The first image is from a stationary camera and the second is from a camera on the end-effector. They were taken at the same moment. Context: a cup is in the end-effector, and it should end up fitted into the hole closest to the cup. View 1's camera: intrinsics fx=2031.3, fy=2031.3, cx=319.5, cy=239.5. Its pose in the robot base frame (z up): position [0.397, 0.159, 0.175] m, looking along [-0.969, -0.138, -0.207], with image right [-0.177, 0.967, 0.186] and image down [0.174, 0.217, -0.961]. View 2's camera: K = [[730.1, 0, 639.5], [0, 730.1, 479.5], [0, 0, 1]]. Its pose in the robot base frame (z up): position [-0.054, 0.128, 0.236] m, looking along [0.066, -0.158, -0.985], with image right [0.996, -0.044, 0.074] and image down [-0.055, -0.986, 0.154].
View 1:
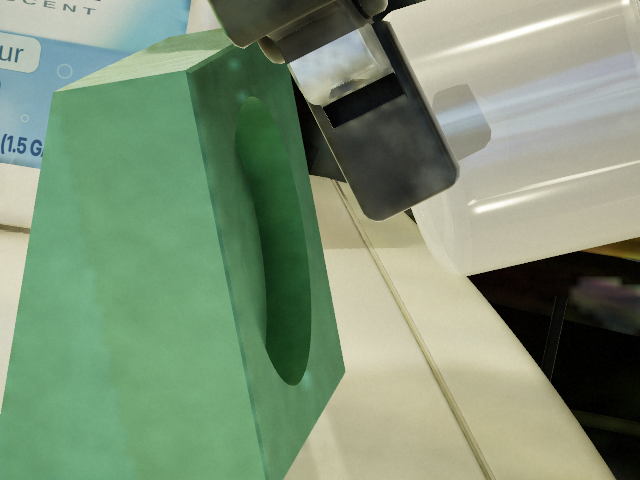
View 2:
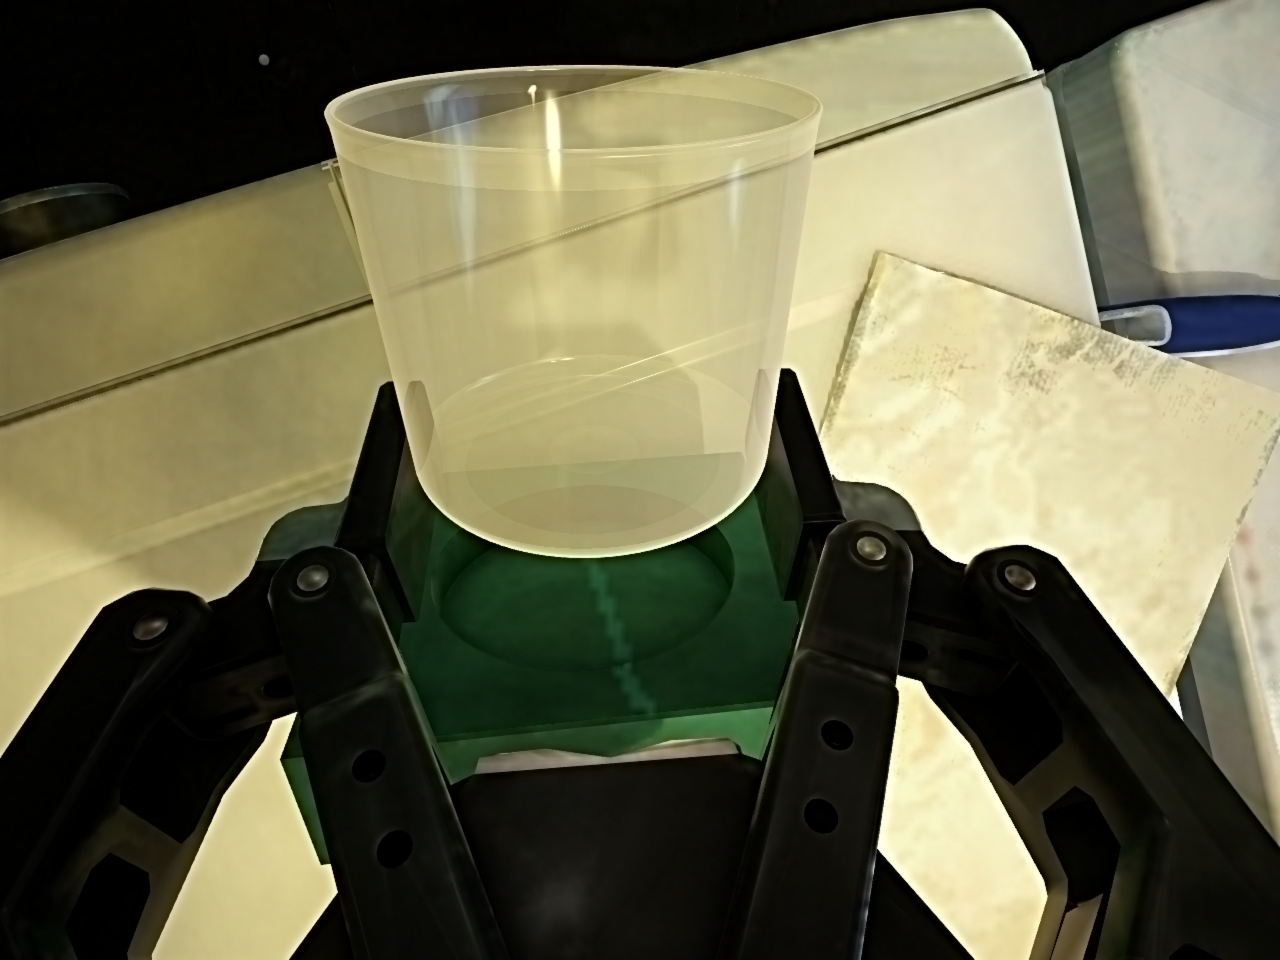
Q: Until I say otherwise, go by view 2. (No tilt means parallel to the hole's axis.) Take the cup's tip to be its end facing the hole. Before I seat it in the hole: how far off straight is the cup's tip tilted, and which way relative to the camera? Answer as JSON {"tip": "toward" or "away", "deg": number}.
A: {"tip": "away", "deg": 6.2}

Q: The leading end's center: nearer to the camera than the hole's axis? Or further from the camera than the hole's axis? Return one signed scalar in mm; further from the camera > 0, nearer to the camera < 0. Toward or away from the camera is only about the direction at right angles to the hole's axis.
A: -16.8

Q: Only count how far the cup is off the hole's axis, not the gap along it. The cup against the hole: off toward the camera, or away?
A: toward the camera

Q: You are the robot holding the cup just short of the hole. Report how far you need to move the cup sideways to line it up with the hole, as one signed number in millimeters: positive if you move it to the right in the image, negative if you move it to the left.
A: -3.1 mm

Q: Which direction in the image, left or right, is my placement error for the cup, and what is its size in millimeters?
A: Right, 3.1 mm
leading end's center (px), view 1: (414, 147)
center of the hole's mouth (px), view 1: (274, 240)
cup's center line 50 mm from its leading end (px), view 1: (631, 89)
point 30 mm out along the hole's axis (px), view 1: (401, 222)
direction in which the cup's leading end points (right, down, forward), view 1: [-0.94, 0.25, 0.22]
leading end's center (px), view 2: (593, 452)
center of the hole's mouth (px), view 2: (584, 561)
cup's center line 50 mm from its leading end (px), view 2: (580, 157)
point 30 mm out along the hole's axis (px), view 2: (576, 442)
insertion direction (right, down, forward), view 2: [0.01, 0.87, 0.50]
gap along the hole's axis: 36.4 mm
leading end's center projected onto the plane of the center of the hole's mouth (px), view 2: (601, 608)
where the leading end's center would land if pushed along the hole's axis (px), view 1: (259, 172)
